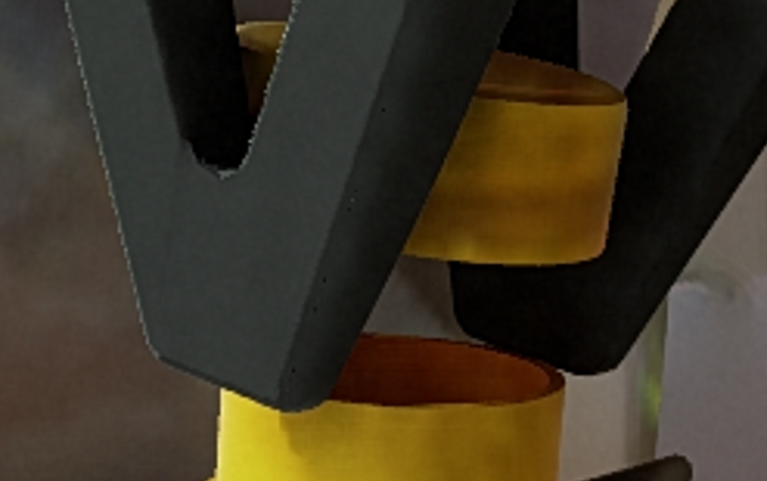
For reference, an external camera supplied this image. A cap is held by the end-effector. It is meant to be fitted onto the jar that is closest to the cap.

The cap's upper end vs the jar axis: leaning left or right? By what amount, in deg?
Right, 4.8 degrees
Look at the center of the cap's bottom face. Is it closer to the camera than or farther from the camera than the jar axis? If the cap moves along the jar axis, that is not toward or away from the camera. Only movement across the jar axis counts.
Closer
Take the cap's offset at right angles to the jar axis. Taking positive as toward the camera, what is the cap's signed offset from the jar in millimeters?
+2 mm
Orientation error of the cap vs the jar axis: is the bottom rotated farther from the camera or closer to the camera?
Farther
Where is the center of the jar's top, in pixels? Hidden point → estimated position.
[396, 368]
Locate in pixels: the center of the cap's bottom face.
[404, 214]
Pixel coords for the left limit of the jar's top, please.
[222, 357]
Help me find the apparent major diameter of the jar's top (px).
341 px
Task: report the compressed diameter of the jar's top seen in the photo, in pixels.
72 px
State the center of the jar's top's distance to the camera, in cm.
17.8 cm
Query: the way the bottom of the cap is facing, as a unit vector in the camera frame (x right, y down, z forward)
[-0.17, 0.97, 0.17]
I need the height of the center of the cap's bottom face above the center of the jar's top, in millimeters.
12 mm
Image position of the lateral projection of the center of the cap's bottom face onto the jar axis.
[407, 210]
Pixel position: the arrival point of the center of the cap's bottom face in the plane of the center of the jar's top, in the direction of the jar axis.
[393, 374]
